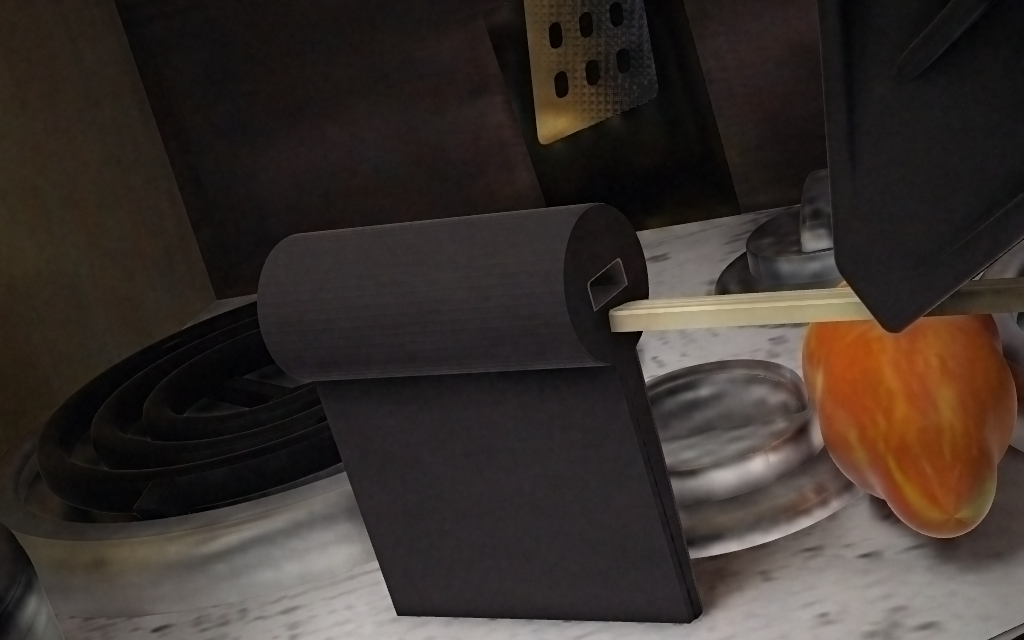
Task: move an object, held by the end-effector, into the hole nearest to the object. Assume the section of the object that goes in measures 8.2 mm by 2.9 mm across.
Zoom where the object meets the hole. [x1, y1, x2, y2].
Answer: [530, 200, 790, 460]
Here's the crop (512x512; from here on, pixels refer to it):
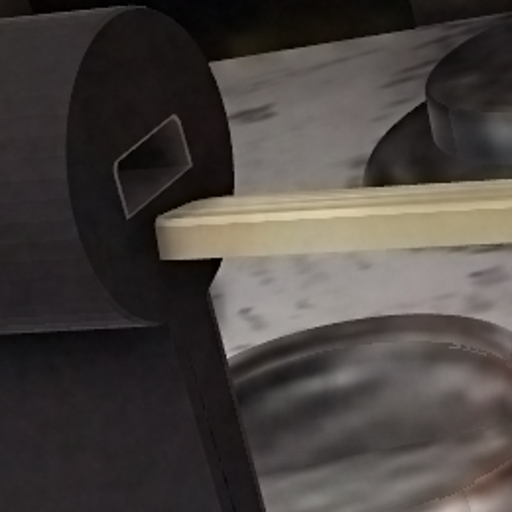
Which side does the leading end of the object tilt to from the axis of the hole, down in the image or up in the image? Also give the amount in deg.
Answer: Up, 1°
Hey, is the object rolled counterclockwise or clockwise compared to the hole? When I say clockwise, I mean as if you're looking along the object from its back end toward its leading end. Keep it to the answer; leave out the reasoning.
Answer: Clockwise
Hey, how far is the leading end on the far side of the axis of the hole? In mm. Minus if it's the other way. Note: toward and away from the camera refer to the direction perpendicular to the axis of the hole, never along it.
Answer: +1.8
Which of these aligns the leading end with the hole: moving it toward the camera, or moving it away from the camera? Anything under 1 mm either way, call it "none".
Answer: Toward
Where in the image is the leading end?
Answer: (178,228)
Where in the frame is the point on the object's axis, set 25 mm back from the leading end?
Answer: (486,211)
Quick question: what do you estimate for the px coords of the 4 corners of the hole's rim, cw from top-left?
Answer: (114,164), (175,115), (189,165), (129,216)
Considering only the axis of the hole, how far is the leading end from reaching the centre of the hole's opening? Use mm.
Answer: 0.7 mm
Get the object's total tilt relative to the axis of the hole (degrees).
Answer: 1°
